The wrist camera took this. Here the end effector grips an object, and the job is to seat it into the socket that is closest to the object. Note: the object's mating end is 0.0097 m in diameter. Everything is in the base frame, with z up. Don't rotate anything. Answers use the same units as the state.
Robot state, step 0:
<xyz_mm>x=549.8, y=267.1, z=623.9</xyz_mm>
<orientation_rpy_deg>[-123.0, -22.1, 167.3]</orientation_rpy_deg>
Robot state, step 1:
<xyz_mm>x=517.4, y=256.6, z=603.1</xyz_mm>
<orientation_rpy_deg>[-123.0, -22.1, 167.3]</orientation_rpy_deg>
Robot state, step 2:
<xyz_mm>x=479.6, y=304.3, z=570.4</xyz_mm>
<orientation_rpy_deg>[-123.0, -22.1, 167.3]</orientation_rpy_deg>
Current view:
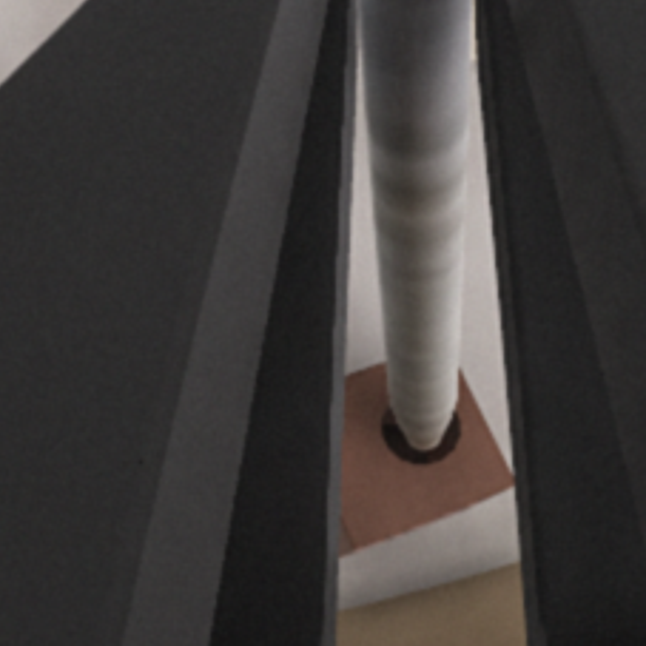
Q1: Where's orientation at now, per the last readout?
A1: [-123.0, -22.1, 167.3]

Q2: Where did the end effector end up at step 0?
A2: x=549.8, y=267.1, z=623.9
